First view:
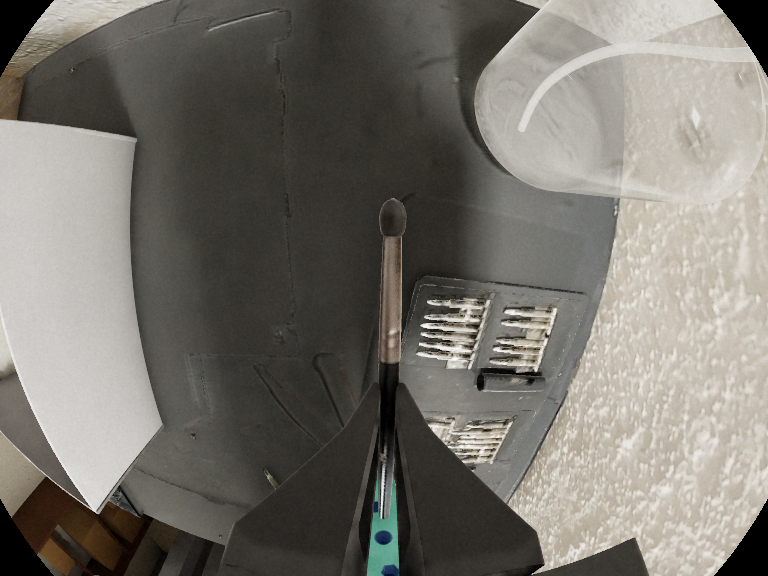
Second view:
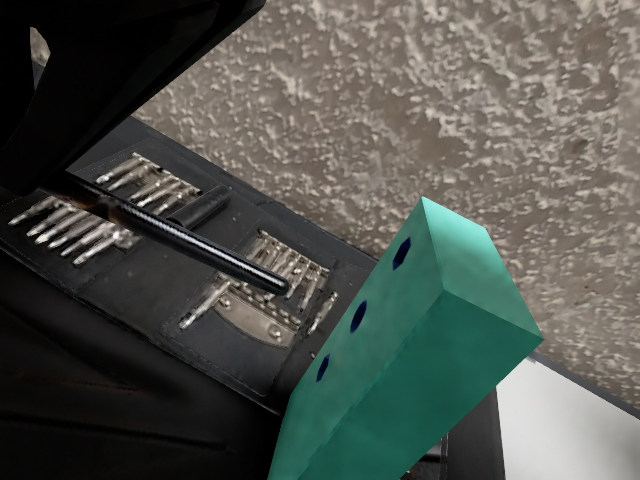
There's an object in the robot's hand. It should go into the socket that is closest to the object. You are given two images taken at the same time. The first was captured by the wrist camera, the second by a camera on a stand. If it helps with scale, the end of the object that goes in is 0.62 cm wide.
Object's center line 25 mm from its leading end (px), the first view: [384, 490]
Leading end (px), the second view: [289, 290]
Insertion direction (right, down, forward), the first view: [-0.01, 0.96, 0.27]
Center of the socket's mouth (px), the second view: [358, 316]
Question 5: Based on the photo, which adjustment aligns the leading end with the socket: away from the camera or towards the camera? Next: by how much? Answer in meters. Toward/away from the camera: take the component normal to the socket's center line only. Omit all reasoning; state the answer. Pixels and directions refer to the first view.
0.002 m towards
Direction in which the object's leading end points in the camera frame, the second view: [0.90, 0.43, 0.07]
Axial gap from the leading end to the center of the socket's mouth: 0.020 m
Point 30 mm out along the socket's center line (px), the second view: [260, 269]
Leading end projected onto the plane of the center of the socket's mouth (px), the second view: [354, 321]
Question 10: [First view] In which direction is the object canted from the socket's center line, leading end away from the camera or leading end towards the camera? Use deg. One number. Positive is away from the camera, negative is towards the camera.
-1
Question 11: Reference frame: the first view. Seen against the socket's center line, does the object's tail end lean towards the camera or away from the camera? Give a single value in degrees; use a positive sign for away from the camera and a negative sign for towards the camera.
+1
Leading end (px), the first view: [383, 517]
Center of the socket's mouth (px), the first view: [383, 537]
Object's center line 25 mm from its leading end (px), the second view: [206, 251]
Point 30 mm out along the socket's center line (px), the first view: [384, 512]
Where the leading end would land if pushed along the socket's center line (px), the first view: [383, 533]
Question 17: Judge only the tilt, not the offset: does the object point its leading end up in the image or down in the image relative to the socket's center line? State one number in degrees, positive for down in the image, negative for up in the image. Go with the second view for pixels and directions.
0
